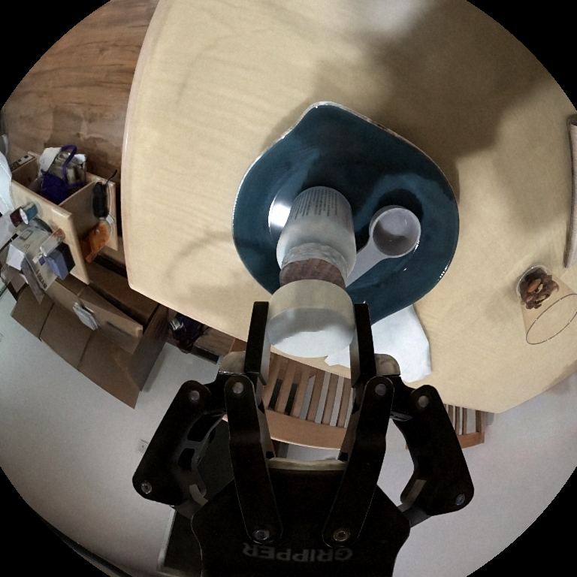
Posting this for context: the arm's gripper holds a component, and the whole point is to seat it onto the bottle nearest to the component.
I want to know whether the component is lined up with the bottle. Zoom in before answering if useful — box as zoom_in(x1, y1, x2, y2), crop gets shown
zoom_in(230, 230, 380, 380)
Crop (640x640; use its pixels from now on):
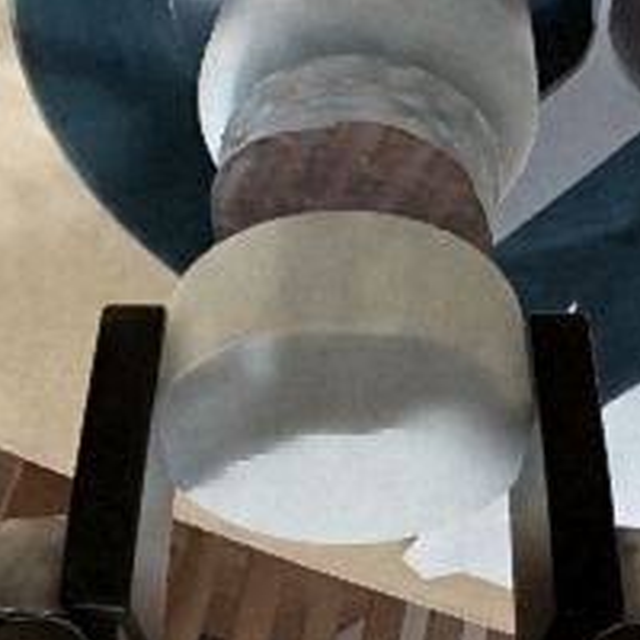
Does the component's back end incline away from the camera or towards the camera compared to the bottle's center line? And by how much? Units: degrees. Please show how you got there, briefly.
Leading end at (344, 341)
10 mm back along its center line: (343, 406)
If it were straight, that would be at (334, 406)
The difference has a component of 0.6 px towards the camera
At about 5.01 px/mm, that's 0.6 / 5.01 = 0.1 mm
Its back end leans asin(0.1 / 10) = 1° that way, so its leading end points away from the camera
Answer: towards, 1°
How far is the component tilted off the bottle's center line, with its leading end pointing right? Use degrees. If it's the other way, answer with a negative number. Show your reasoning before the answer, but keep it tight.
Leading end at (344, 341)
10 mm back along its center line: (343, 406)
If it were straight, that would be at (334, 406)
The difference has a component of 8.3 px right
At about 8.56 px/mm, that's 8.3 / 8.56 = 1.0 mm
Its back end leans asin(1.0 / 10) = 6° that way, so its leading end points left
Answer: -6
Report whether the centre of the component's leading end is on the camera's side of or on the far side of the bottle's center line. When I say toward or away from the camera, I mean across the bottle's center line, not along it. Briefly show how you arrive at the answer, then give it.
Leading end at (344, 341), bottle at (352, 235)
Gap along the axis ≈ 12.7 mm
Pushed straight on, it lands at (354, 267)
Its miss has a component of 31.6 px away from the camera
Scale that way ≈ 5.44 px/mm
Offset = 31.6 / 5.44 = 5.8 mm
Answer: far side
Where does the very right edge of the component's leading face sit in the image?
(518, 351)
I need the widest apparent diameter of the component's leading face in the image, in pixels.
355 px
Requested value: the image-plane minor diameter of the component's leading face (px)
233 px
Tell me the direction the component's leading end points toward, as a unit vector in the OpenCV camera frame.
[0.07, -0.70, 0.71]
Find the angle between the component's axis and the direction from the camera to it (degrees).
50°
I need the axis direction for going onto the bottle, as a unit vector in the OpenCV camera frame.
[0.17, -0.70, 0.69]
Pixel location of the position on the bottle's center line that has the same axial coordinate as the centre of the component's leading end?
(342, 309)
